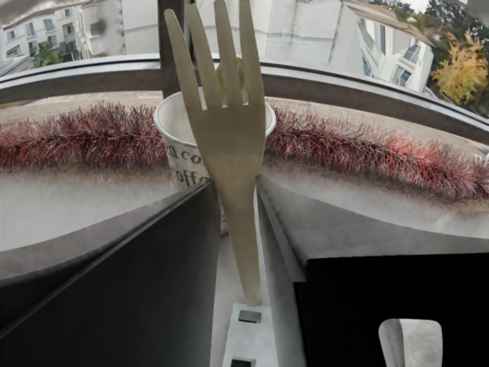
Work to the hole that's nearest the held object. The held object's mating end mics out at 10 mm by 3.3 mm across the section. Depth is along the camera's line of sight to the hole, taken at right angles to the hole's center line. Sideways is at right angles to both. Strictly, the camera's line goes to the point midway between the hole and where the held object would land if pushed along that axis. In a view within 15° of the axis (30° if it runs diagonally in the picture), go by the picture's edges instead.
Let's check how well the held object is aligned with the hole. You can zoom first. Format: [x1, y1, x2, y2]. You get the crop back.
[200, 240, 300, 340]
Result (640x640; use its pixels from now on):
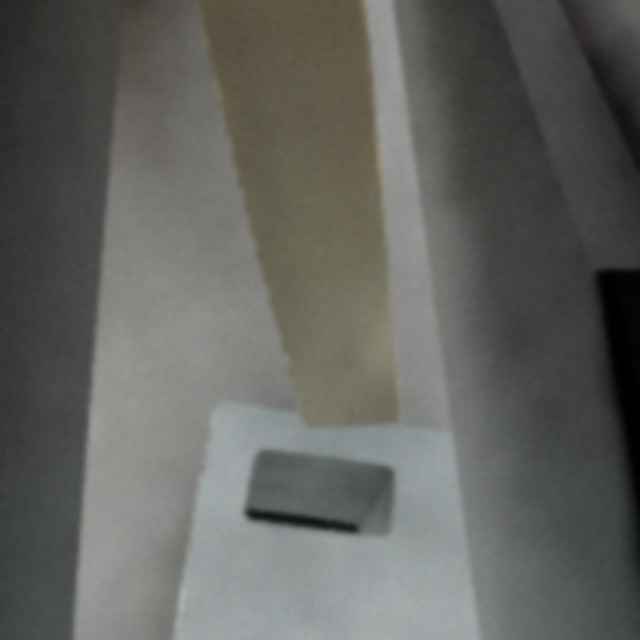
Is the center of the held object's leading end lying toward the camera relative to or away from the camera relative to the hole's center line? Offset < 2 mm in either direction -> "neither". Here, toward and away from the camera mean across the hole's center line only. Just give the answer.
Away
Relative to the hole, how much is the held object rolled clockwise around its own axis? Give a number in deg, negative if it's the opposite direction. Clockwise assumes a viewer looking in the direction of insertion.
-8
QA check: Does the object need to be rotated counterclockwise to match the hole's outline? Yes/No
No
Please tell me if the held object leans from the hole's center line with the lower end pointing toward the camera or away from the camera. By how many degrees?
1° toward
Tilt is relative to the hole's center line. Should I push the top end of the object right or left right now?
Right
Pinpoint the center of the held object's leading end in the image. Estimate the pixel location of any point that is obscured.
[352, 411]
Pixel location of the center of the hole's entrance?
[321, 492]
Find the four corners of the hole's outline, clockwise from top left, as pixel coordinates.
[254, 445], [398, 465], [390, 538], [242, 518]
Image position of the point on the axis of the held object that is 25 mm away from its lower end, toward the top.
[332, 297]
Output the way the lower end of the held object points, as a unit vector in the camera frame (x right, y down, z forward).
[0.10, 0.78, 0.62]
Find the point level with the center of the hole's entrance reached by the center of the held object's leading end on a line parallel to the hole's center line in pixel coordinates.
[343, 433]
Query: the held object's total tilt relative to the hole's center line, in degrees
13
